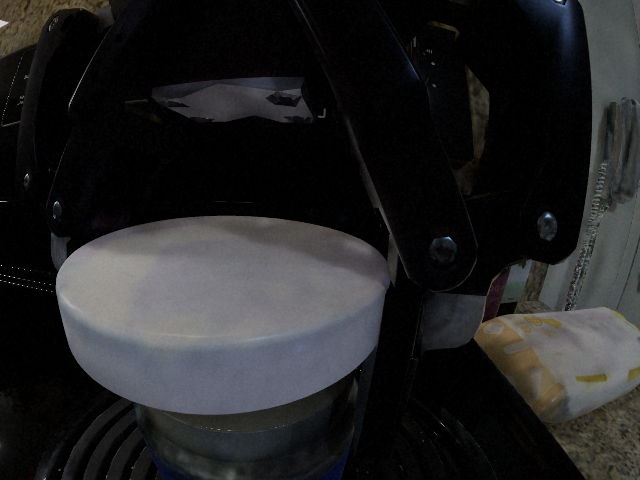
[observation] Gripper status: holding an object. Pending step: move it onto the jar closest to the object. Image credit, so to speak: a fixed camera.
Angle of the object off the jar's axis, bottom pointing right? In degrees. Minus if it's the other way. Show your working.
Bottom at [223, 298]
10 mm back along its center line: [221, 253]
If it were straight, that would be at [221, 254]
The difference has a component of 0.2 px left
At about 4.93 px/mm, that's 0.2 / 4.93 = 0.0 mm
Its back end leans asin(0.0 / 10) = 0° that way
So: 0
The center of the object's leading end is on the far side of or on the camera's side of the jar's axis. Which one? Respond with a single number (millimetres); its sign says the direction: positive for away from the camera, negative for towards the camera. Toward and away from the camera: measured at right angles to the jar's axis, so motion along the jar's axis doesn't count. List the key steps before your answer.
Bottom at [223, 298], jar at [242, 340]
Gap along the axis ≈ 16.0 mm
Pushed straight on, it lands at [228, 356]
Its miss has a component of 15.7 px towards the camera
Scale that way ≈ 2.45 px/mm
Offset = 15.7 / 2.45 = 6.4 mm
So: -6.4
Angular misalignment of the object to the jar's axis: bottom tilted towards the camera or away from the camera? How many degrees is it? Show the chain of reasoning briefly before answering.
Bottom at [223, 298]
10 mm back along its center line: [221, 253]
If it were straight, that would be at [221, 254]
The difference has a component of 0.5 px away from the camera
At about 1.72 px/mm, that's 0.5 / 1.72 = 0.3 mm
Its back end leans asin(0.3 / 10) = 2° that way, so its bottom points towards the camera
So: Towards, 2°
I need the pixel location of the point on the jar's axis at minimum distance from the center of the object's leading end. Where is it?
[239, 284]
